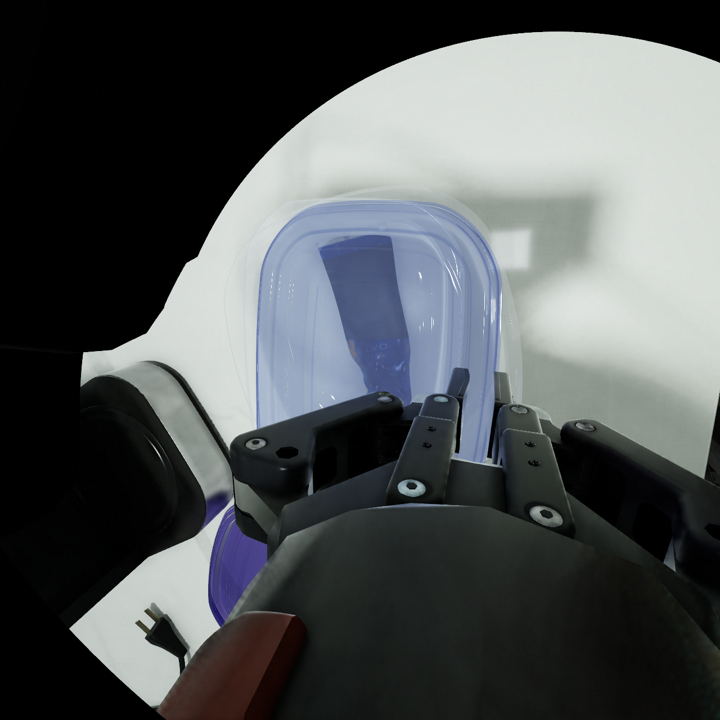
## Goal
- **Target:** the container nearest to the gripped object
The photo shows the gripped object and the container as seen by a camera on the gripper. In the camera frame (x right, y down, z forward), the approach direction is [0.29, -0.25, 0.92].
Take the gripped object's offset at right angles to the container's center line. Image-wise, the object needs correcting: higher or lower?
Higher
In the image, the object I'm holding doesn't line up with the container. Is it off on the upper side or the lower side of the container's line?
lower
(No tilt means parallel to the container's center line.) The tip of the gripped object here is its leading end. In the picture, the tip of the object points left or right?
right
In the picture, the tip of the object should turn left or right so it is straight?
left
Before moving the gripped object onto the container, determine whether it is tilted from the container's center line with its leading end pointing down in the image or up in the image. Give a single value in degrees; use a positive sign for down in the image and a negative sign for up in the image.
4
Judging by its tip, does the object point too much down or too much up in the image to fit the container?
down
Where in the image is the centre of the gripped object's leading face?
(364, 377)
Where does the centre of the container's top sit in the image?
(341, 358)
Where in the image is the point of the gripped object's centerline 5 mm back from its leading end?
(360, 379)
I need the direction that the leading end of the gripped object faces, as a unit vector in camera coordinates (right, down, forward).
[0.34, -0.17, 0.92]
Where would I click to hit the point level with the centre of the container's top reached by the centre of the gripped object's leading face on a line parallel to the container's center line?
(369, 372)
